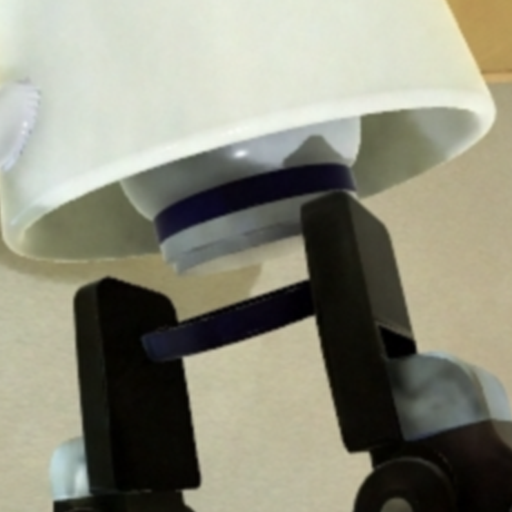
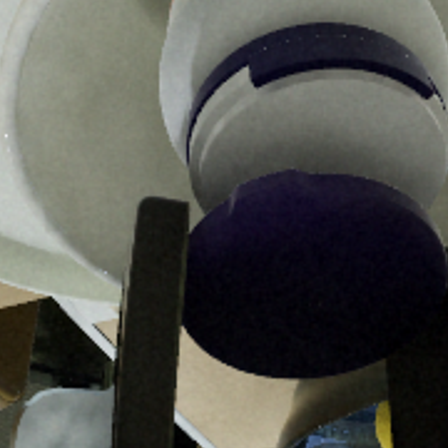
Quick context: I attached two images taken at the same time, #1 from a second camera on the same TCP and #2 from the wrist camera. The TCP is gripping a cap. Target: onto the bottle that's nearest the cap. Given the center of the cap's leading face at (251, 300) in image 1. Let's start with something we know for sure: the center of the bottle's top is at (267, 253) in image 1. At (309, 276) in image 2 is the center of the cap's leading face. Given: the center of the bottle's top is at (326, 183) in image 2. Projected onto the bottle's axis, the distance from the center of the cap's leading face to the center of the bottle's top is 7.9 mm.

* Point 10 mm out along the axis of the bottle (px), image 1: (282, 305)
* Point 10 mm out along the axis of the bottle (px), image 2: (336, 236)
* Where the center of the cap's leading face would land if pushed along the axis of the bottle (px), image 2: (303, 235)
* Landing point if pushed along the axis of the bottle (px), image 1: (239, 256)

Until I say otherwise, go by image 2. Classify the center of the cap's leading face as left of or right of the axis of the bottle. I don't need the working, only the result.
Left

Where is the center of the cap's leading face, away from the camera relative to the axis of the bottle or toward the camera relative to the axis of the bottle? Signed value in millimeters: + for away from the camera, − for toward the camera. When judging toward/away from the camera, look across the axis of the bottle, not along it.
9.9

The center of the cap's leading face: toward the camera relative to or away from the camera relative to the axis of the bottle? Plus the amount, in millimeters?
Away, 9.9 mm

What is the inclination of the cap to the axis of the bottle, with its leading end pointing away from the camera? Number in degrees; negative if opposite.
5
